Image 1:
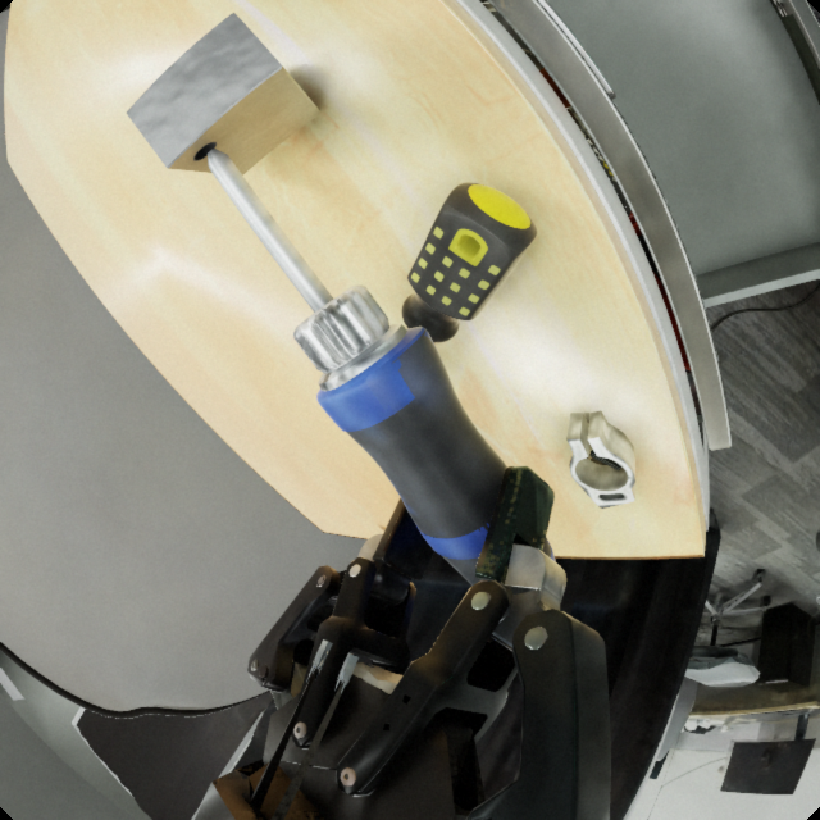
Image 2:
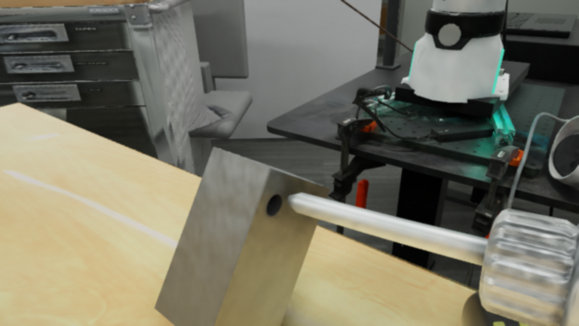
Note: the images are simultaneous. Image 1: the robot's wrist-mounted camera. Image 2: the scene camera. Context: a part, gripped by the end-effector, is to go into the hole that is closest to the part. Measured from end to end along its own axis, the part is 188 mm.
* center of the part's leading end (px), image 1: x=211, y=152
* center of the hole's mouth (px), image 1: x=205, y=151
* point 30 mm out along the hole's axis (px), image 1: x=261, y=224
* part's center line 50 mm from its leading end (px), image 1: x=305, y=287
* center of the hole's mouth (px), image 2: x=274, y=205
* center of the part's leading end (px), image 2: x=289, y=199
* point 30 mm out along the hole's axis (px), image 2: x=357, y=242
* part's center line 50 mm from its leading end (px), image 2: x=455, y=246
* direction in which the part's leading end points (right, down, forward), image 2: [-0.80, -0.17, 0.58]
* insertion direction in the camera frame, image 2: [-0.78, -0.28, 0.56]
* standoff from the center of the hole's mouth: 3.2 mm
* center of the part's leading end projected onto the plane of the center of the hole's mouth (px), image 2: x=282, y=196
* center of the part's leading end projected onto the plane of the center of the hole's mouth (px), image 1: x=206, y=144
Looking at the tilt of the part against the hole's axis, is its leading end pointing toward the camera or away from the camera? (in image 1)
away
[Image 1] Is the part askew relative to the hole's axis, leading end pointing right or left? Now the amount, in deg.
right, 3°
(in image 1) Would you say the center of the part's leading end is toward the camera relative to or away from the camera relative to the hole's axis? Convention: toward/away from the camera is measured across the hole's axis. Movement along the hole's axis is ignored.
toward
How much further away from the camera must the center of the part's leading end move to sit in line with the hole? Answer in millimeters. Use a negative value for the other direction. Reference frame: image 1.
3.8
